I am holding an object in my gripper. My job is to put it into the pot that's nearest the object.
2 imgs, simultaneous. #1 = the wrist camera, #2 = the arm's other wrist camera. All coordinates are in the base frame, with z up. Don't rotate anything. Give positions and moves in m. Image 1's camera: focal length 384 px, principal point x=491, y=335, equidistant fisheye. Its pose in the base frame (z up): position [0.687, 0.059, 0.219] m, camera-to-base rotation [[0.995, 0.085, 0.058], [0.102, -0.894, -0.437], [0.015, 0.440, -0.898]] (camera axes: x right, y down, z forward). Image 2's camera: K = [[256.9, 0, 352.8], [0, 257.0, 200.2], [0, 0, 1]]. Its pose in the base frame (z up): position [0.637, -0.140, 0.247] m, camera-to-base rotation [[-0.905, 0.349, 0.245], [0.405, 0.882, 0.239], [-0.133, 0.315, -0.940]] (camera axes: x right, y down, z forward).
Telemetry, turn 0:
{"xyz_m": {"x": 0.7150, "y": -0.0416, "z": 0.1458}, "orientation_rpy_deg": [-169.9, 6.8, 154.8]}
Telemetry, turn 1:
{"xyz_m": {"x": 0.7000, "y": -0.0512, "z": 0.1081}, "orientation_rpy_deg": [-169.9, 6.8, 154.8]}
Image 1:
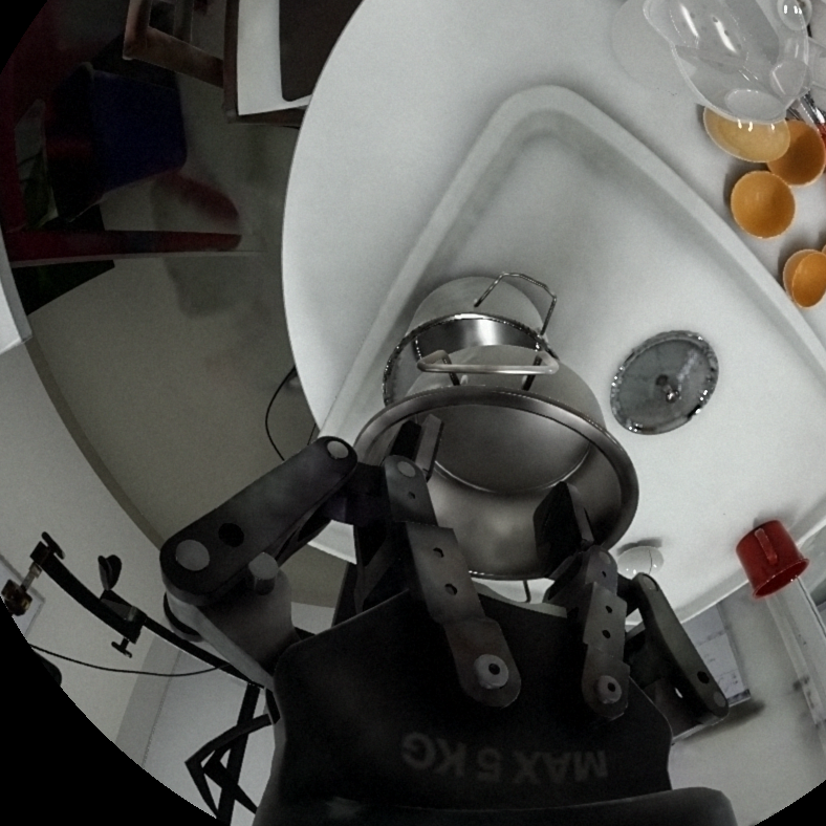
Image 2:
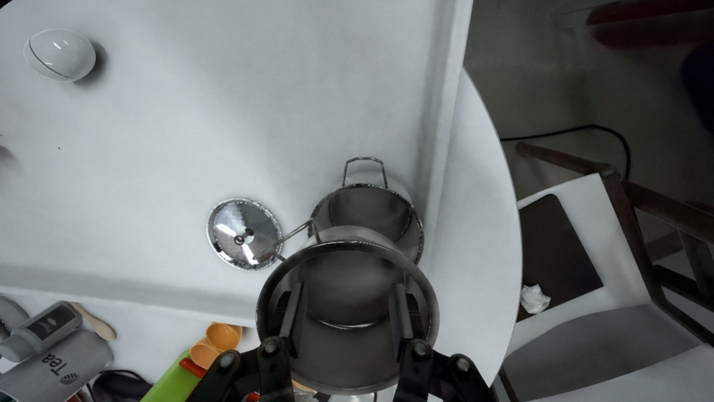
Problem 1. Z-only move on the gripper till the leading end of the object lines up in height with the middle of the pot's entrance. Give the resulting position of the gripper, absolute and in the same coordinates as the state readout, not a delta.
{"x": 0.7000, "y": -0.0512, "z": 0.0743}

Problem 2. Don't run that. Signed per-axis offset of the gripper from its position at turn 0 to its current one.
{"x": -0.0150, "y": -0.0096, "z": -0.0377}

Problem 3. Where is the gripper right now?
{"x": 0.7000, "y": -0.0512, "z": 0.1081}
